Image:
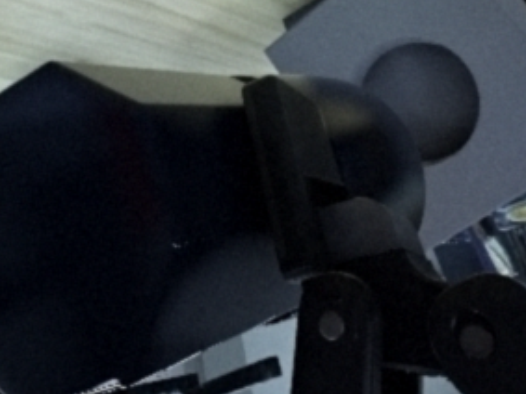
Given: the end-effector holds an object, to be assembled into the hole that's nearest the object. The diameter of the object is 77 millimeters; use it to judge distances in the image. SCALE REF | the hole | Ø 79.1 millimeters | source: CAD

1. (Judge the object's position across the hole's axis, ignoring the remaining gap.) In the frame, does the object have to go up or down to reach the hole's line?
It has to go up in the frame.
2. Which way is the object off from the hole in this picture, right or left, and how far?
Left, 7.6 mm
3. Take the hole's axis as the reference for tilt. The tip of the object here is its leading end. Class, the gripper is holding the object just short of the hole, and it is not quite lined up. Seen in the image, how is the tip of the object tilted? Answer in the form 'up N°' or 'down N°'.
down 4.6°
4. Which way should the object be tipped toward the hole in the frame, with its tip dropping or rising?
rising
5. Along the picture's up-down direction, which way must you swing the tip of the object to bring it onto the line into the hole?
Upward
